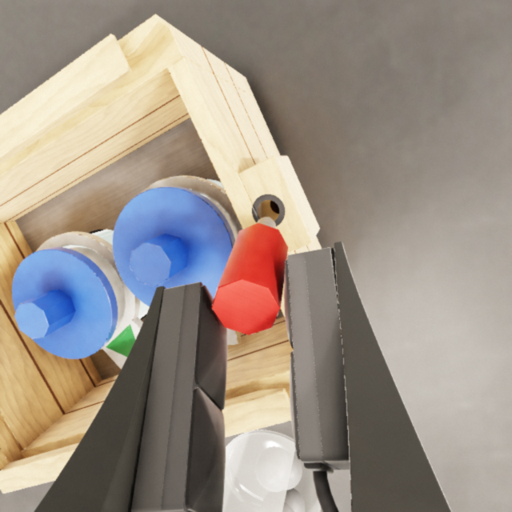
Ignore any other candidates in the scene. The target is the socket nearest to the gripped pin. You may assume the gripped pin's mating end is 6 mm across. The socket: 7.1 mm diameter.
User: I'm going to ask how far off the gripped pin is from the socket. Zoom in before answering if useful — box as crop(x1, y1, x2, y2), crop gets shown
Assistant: crop(200, 170, 310, 280)
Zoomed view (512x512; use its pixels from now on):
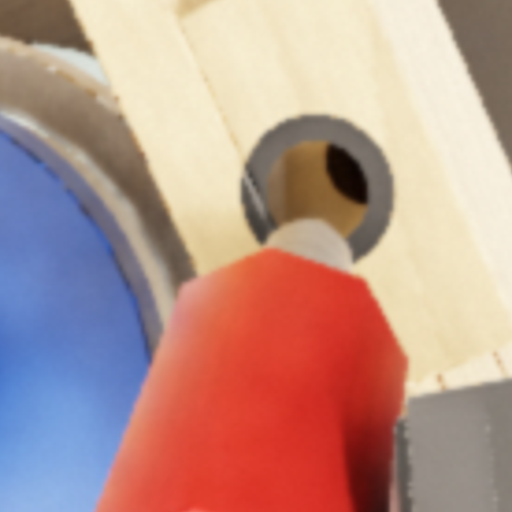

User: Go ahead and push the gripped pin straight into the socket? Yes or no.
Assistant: No. Tilt the gripped pin's tail end 6° left and 15° up in the image, pivoting on its leading end. Shift the gripped pin 2.6 mm up in the image. Then push it straight in.

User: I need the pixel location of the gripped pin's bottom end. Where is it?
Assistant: (313, 237)

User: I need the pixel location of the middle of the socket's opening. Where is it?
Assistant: (316, 193)

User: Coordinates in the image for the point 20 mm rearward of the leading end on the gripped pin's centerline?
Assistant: (277, 376)

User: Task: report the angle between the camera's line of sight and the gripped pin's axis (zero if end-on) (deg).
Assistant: 25

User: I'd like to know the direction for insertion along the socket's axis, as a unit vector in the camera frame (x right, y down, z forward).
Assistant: [0.24, -0.24, 0.94]

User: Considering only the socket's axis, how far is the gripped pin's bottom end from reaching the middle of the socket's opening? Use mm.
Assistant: Unclear from nearly end-on: probably 0 to 6 mm. A side view would help.

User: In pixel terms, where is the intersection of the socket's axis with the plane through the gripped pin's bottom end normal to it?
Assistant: (308, 198)

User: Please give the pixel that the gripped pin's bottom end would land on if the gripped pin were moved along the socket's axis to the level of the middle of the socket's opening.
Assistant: (321, 231)
